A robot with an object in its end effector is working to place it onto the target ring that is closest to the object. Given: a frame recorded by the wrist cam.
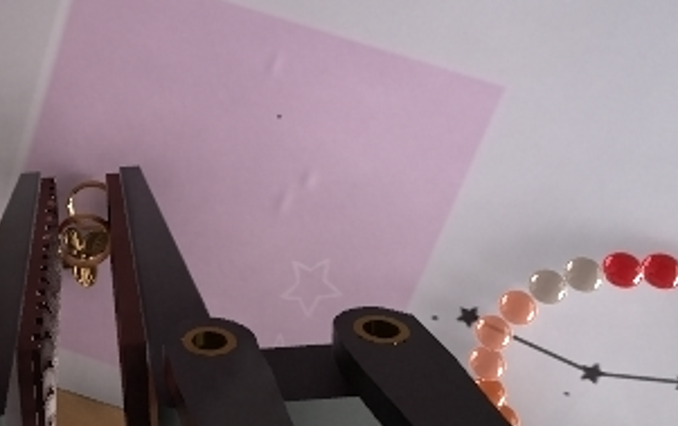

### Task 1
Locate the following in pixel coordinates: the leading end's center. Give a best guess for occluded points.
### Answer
[82, 238]
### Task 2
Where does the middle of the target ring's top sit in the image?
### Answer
[93, 209]
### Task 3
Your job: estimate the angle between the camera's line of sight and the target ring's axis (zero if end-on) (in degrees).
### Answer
24
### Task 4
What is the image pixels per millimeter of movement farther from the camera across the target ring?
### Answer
3.9
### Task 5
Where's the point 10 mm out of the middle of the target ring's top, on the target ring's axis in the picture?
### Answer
[87, 226]
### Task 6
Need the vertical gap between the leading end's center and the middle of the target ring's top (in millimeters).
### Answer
15.9
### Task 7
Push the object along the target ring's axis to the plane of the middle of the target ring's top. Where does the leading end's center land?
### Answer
[92, 209]
